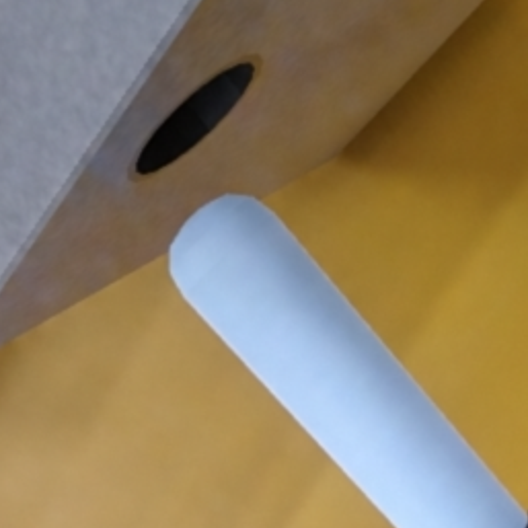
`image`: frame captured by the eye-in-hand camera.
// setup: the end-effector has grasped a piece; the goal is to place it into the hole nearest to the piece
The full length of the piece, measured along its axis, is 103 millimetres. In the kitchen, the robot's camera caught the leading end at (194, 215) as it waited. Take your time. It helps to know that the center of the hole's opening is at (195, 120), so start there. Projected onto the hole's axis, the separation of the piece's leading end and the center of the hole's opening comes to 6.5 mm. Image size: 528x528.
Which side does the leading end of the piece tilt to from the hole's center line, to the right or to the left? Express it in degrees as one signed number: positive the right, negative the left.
0
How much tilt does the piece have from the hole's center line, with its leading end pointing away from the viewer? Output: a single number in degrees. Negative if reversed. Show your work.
Leading end at (194, 215)
30 mm back along its center line: (379, 425)
If it were straight, that would be at (380, 428)
The difference has a component of 1.9 px away from the viewer
At about 1.04 px/mm, that's 1.9 / 1.04 = 1.8 mm
Its rear end leans asin(1.8 / 30) = 3° that way, so its leading end points toward the viewer
So: -3
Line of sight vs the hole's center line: 77°
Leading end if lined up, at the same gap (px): (240, 173)
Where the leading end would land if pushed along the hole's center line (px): (149, 163)
